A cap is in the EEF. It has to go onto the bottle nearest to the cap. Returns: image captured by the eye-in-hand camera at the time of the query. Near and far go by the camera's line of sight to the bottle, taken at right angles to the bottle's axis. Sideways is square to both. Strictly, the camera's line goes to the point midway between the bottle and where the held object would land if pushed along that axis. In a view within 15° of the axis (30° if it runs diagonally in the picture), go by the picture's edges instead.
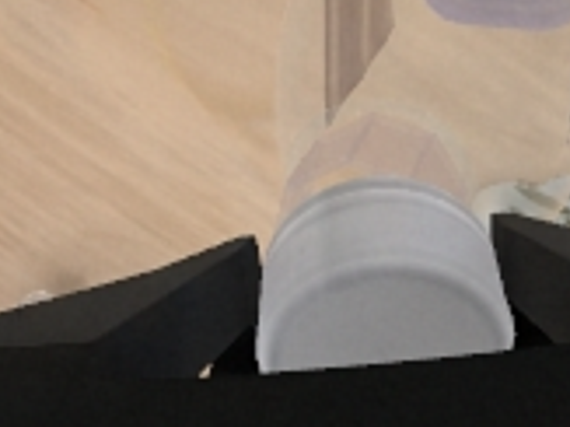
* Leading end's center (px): [379, 265]
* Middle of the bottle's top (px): [359, 241]
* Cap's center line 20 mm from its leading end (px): [387, 357]
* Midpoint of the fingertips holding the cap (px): [377, 269]
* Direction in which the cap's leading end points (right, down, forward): [-0.07, -0.39, 0.92]
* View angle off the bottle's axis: 32°
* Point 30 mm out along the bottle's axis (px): [301, 354]
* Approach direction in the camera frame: [0.20, -0.29, 0.94]
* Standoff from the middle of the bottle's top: 0.006 m
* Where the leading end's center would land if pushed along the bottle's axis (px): [388, 245]
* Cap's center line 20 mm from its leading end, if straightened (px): [344, 343]
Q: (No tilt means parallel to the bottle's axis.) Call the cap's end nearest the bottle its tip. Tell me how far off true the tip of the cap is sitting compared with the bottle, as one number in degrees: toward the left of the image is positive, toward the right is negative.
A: 16°
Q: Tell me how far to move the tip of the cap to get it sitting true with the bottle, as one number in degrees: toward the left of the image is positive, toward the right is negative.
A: -16°
